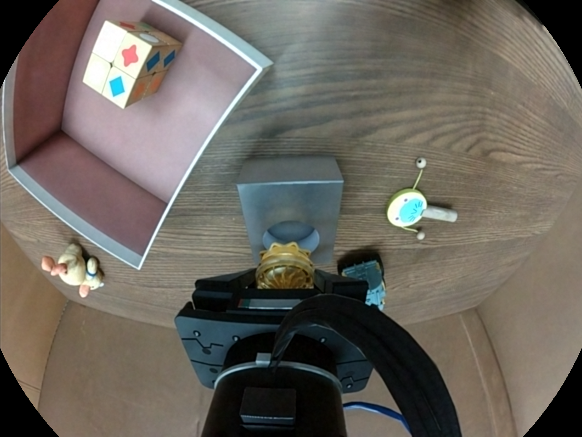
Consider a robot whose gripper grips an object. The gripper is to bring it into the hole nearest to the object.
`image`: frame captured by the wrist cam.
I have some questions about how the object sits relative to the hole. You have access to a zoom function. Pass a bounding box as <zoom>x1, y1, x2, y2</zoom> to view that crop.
<zoom>230, 190, 360, 320</zoom>
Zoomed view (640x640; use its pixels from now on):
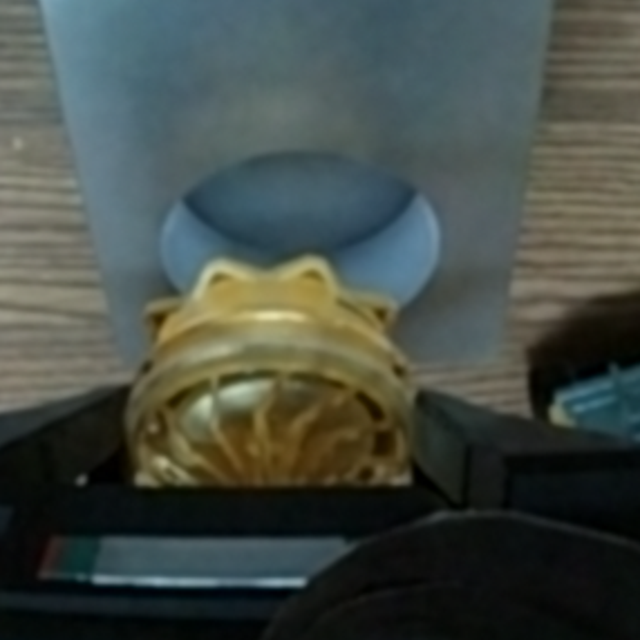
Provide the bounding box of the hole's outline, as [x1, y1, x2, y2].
[161, 150, 438, 337]
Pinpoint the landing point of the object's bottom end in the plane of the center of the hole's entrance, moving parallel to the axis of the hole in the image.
[272, 285]
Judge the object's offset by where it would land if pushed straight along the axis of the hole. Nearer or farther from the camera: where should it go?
nearer
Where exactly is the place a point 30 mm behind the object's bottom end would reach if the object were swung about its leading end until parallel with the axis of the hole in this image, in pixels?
[272, 489]
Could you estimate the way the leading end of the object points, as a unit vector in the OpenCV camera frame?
[-0.01, -0.60, 0.80]
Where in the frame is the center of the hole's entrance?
[300, 252]
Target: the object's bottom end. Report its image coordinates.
[272, 350]
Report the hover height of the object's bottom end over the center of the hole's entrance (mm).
16 mm
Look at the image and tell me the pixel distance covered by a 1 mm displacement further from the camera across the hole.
3.5
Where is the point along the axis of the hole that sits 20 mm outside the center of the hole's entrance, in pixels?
[302, 335]
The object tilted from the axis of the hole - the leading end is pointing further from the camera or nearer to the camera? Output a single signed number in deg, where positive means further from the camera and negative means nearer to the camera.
+5
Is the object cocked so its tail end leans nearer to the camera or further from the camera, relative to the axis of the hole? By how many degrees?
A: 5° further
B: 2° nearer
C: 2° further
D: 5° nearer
D
